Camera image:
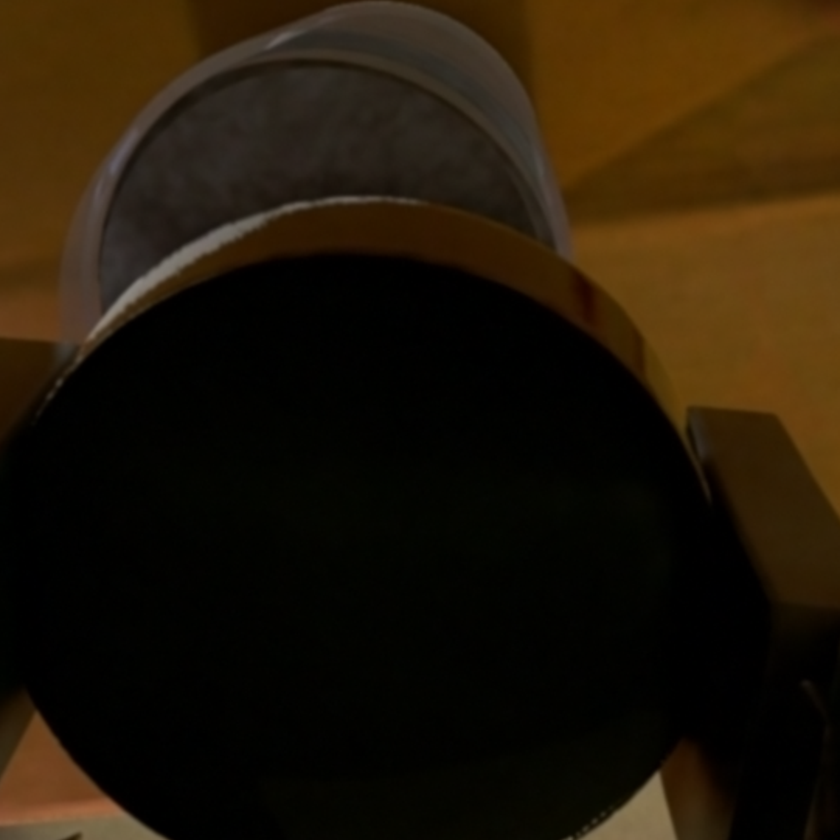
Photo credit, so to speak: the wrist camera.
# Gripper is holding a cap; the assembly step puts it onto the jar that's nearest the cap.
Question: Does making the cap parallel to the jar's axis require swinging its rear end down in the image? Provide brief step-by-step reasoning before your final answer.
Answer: Leading end at [370, 518]
10 mm back along its center line: [358, 588]
If it were straight, that would be at [360, 573]
The difference has a component of 15.4 px down in the image
At about 14.91 px/mm, that's 15.4 / 14.91 = 1.0 mm
Its rear end leans asin(1.0 / 10) = 6° that way, so its leading end points up in the image
Answer: no
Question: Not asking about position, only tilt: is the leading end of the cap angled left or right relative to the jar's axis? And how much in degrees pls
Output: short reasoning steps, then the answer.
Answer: Leading end at [370, 518]
10 mm back along its center line: [358, 588]
If it were straight, that would be at [360, 573]
The difference has a component of 2.0 px left
At about 16.04 px/mm, that's 2.0 / 16.04 = 0.1 mm
Its rear end leans asin(0.1 / 10) = 1° that way, so its leading end points right
Answer: right, 1 degree
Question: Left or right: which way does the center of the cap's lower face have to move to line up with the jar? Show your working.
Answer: Leading end at [370, 518], jar at [320, 300]
Gap along the axis ≈ 26.1 mm
Pushed straight on, it lands at [390, 412]
Its miss has a component of 69.1 px right
Scale that way ≈ 12.07 px/mm
Offset = 69.1 / 12.07 = 5.7 mm
Answer: left
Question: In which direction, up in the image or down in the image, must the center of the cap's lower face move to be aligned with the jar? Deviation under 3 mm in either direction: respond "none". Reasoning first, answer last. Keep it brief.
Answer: Leading end at [370, 518], jar at [320, 300]
Gap along the axis ≈ 26.1 mm
Pushed straight on, it lands at [390, 412]
Its miss has a component of 111.7 px down in the image
Scale that way ≈ 11.78 px/mm
Offset = 111.7 / 11.78 = 9.5 mm
Answer: up
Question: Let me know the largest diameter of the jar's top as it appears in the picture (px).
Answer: 453 px
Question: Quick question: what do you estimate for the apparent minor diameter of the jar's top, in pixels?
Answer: 430 px
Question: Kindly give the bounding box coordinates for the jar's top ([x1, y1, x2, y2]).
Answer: [99, 68, 546, 511]
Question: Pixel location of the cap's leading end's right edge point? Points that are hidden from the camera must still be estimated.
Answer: [701, 526]
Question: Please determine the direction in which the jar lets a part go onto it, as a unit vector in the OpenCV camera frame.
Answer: [0.05, -0.33, 0.94]
